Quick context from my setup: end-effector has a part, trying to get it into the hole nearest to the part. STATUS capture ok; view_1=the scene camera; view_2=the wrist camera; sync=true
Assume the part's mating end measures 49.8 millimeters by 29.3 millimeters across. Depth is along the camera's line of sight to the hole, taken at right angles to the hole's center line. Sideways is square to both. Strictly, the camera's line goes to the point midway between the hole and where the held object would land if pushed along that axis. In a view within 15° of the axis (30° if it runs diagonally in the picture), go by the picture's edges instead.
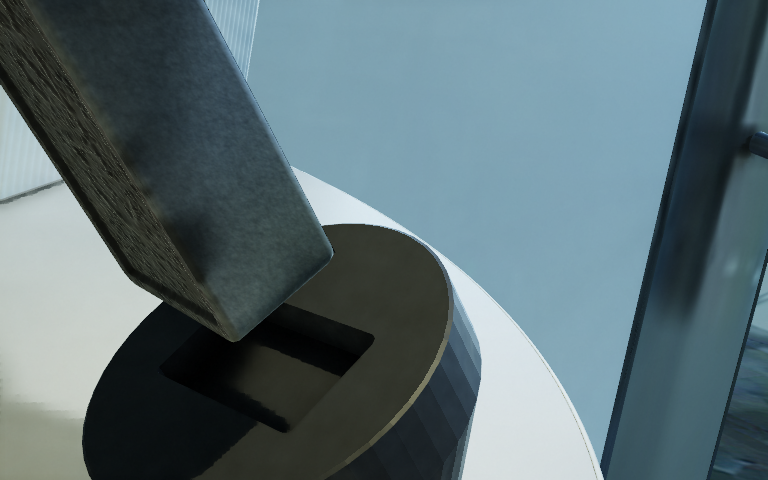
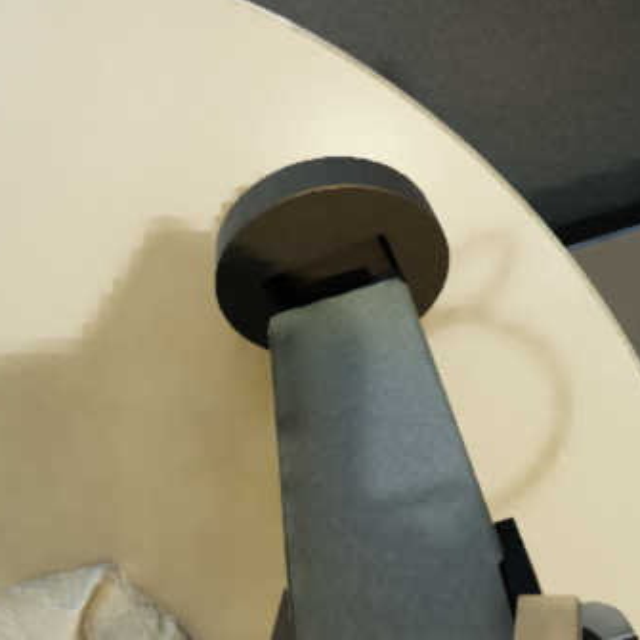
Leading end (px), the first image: (232, 275)
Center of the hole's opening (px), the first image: (262, 354)
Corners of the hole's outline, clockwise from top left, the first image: (154, 371), (241, 287), (379, 336), (286, 435)
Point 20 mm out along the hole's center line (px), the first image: (223, 292)
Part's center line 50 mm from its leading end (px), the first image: (123, 89)
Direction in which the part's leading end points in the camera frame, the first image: [0.37, 0.75, 0.54]
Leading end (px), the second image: (345, 319)
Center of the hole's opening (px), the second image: (334, 282)
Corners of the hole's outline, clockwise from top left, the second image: (259, 281), (383, 231), (406, 283), (291, 327)
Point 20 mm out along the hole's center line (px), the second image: (343, 321)
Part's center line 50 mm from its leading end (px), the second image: (374, 451)
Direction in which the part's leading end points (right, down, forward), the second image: [-0.12, -0.56, 0.82]
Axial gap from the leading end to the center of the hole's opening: 22.5 mm
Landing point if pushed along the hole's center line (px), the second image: (334, 275)
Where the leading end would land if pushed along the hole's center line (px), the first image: (275, 346)
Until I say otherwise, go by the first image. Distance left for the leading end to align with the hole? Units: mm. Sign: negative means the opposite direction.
3.7
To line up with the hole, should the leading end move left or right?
Left
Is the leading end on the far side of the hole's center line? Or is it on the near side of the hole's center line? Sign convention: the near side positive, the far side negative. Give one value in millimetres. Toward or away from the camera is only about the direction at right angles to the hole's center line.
-0.1
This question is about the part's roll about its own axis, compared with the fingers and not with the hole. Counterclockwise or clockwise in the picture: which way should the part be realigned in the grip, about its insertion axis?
counterclockwise
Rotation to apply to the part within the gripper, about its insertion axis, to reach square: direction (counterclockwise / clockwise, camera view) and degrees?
counterclockwise, 5°
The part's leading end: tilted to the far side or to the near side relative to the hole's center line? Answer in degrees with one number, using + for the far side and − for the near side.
-1
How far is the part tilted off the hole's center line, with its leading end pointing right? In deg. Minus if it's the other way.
-1
